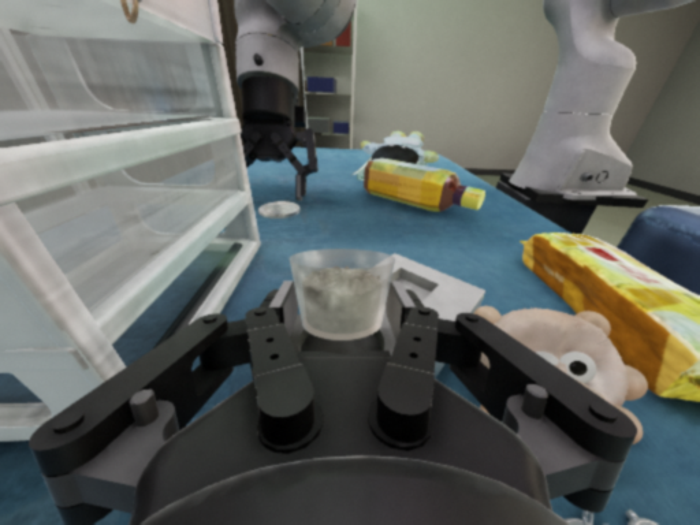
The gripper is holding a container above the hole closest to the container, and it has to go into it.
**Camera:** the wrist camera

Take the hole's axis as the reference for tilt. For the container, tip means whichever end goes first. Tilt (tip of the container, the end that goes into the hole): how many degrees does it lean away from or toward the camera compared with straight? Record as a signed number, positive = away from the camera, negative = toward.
-20°

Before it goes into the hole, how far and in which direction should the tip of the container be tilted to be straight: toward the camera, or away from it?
20° away from the camera

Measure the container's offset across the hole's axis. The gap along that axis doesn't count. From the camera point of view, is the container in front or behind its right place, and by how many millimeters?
Behind, 6.2 mm

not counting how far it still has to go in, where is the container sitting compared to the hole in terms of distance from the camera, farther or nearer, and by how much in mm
farther, 6.2 mm

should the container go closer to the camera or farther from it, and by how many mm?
closer to the camera, 6.2 mm
